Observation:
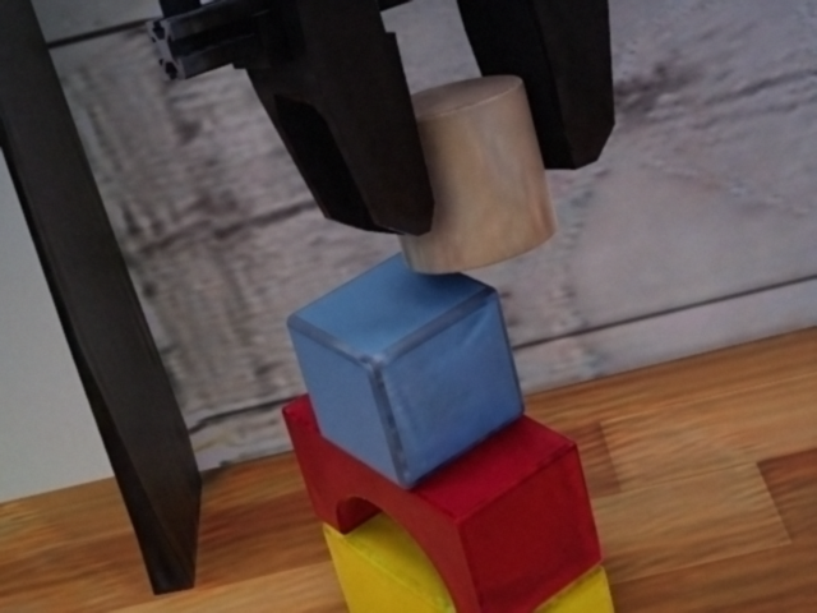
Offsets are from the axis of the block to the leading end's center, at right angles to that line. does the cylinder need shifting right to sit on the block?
no

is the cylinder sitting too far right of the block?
yes

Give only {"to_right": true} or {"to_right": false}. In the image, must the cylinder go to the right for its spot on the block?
{"to_right": false}

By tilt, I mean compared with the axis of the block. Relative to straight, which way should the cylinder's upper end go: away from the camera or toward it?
Its upper end should go toward the camera.

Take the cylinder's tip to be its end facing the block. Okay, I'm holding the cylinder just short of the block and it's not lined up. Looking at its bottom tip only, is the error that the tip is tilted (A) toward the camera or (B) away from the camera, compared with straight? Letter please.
A

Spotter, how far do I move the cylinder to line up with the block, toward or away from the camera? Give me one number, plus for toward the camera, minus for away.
+4.1 mm
